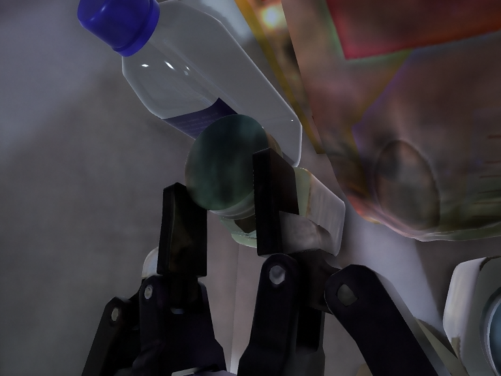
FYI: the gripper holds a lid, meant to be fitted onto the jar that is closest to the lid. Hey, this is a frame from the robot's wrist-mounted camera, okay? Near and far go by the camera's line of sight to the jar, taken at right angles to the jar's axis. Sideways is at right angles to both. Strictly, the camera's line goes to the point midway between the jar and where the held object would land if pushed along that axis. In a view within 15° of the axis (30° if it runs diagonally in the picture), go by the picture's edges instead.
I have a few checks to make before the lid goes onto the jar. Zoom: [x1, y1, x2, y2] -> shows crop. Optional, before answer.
[140, 110, 350, 320]
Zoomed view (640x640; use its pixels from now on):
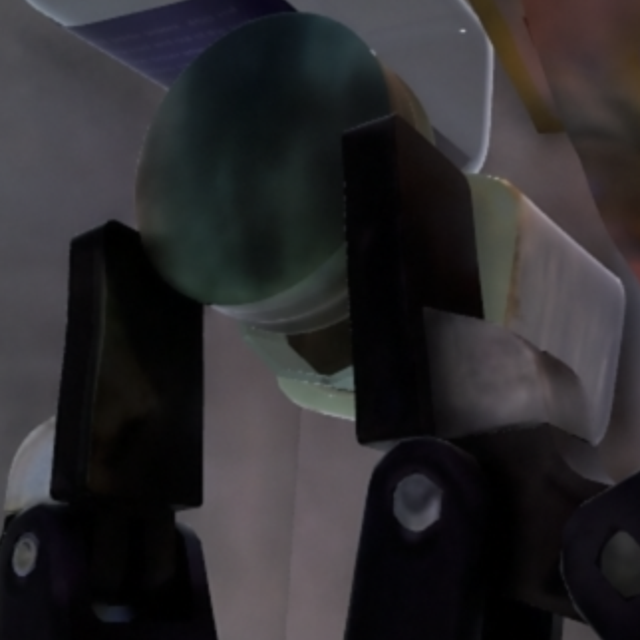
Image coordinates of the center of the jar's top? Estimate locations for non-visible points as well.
[324, 264]
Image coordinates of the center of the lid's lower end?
[305, 190]
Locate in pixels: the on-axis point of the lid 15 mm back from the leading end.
[250, 154]
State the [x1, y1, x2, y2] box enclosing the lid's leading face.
[192, 59, 437, 334]
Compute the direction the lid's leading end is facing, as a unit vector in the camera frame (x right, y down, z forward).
[0.49, 0.30, 0.82]
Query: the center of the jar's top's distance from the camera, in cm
14.1 cm
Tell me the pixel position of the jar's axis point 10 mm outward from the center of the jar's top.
[289, 250]
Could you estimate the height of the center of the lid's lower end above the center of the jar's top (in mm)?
10.3 mm
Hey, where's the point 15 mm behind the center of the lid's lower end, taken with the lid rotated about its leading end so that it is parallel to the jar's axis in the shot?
[247, 159]
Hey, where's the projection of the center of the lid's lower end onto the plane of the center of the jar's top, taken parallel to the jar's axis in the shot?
[339, 209]
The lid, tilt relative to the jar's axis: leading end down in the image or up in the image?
Down
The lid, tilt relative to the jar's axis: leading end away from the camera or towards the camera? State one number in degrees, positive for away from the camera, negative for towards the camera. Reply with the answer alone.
0
